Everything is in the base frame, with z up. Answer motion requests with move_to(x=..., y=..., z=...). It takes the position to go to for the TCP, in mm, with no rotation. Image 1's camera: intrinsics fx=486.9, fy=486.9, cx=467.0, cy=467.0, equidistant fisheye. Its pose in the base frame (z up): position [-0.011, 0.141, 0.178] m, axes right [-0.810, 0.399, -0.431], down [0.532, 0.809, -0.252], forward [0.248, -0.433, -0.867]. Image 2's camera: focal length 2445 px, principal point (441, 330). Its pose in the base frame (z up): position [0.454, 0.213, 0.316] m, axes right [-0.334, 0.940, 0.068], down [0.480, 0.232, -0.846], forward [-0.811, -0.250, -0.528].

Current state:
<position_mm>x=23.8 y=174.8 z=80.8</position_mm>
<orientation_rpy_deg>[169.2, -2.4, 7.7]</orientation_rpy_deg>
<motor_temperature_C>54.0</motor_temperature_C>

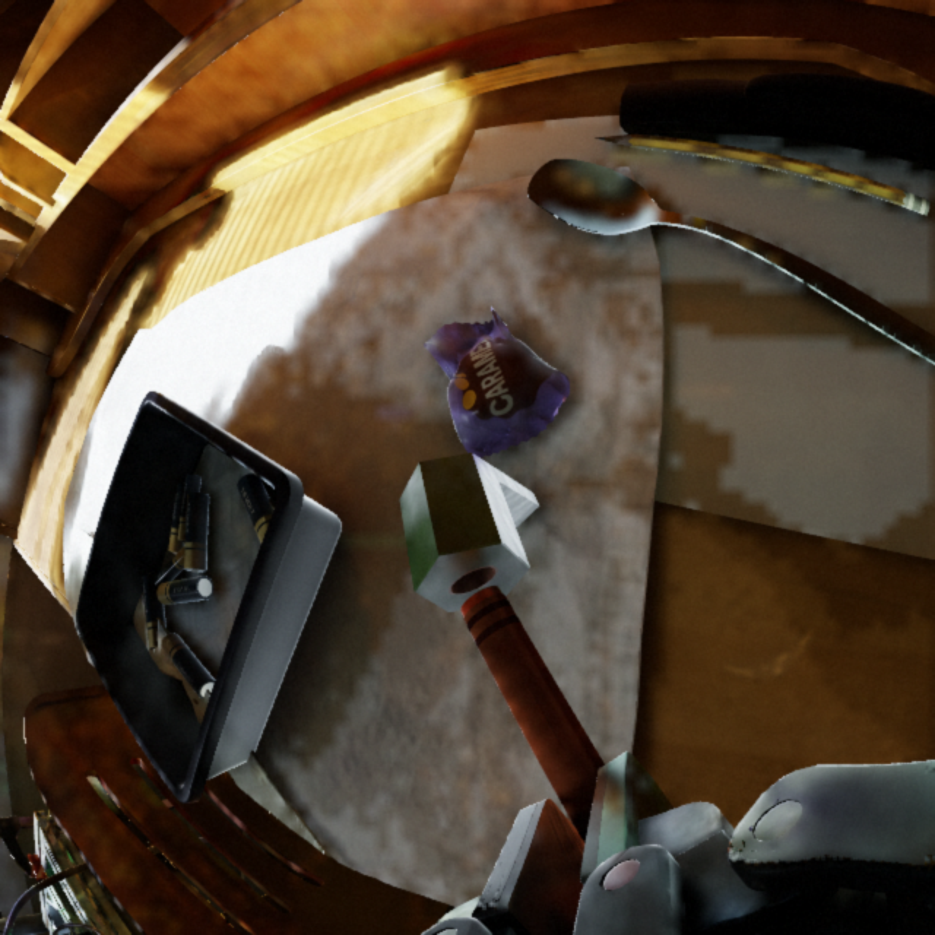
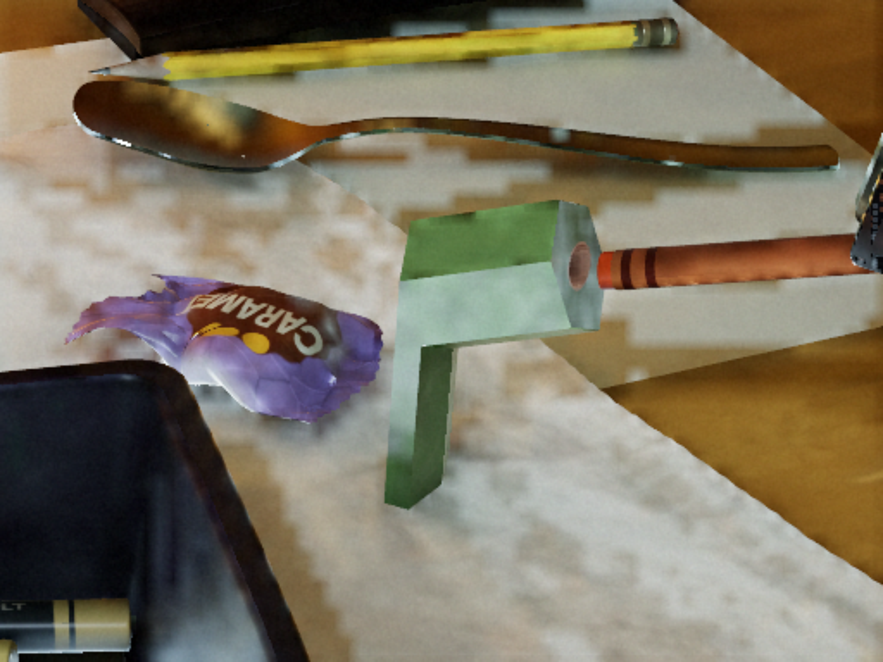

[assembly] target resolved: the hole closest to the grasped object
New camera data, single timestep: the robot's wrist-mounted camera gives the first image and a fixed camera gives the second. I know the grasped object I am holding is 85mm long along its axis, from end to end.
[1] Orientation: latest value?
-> [169.2, -2.4, 7.7]

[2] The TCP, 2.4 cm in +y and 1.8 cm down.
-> move_to(x=23.8, y=198.8, z=62.8)
